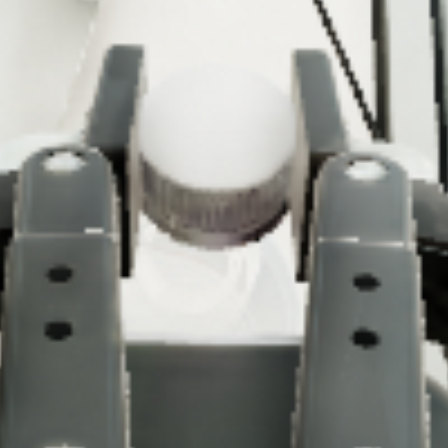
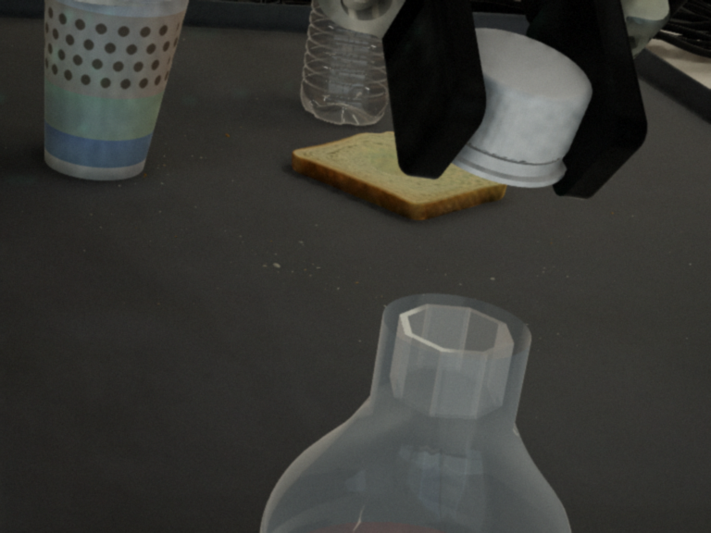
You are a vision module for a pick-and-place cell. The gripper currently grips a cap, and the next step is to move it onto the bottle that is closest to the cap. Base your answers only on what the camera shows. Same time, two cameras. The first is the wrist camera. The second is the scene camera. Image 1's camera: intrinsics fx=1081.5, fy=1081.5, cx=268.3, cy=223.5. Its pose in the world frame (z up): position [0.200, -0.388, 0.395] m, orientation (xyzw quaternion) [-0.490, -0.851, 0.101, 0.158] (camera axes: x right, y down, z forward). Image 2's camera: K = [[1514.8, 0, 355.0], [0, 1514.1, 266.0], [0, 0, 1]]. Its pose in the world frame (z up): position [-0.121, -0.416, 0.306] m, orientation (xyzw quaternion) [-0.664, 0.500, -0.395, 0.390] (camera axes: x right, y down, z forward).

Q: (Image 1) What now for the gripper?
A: Tilt the cap's back end 9.2° right and 10.1° towards the camera, pivoting on its lower end. Then slide it straight on.
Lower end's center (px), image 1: [215, 181]
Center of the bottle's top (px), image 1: [193, 247]
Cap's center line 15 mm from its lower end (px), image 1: [217, 127]
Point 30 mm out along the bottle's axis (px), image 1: [211, 193]
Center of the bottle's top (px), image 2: [456, 328]
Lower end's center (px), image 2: [490, 145]
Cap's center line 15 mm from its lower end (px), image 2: [520, 70]
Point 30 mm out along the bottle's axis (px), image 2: [484, 174]
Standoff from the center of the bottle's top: 35.4 mm
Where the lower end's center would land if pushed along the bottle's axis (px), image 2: [457, 329]
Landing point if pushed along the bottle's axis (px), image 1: [192, 246]
